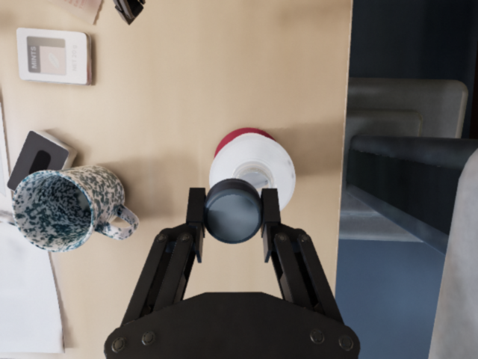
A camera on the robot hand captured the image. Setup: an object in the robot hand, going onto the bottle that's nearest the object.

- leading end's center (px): (233, 204)
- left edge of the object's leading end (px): (205, 204)
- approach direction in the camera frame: [0.04, -0.18, 0.98]

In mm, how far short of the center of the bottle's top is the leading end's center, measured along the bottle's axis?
Can't tell exactly from nearly end-on: probably 11 to 30 mm. A side view would settle it.
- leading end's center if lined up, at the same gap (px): (253, 199)

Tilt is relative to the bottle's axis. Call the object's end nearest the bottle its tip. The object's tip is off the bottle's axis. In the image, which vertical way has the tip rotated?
Up

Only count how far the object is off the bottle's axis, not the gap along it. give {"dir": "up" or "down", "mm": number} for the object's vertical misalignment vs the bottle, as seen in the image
{"dir": "down", "mm": 2.9}

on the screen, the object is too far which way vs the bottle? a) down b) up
a
